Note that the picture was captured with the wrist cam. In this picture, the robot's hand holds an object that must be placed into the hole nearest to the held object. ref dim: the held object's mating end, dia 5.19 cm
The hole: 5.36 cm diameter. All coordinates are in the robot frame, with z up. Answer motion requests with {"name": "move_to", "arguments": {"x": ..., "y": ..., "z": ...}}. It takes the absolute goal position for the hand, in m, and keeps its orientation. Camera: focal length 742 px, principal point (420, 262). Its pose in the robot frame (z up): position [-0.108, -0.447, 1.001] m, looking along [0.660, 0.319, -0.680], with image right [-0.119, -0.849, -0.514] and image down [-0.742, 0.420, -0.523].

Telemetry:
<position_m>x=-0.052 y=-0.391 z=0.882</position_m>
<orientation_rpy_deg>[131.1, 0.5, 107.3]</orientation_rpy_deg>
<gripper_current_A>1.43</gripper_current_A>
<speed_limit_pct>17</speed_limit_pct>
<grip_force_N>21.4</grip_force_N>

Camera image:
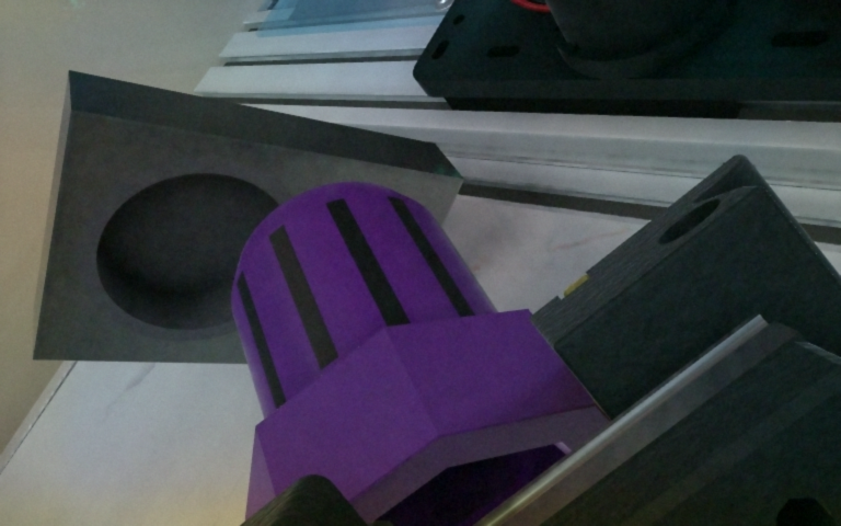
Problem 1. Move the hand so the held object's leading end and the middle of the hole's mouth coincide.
{"name": "move_to", "arguments": {"x": -0.024, "y": -0.346, "z": 0.882}}

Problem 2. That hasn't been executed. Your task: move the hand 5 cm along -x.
{"name": "move_to", "arguments": {"x": -0.102, "y": -0.391, "z": 0.882}}
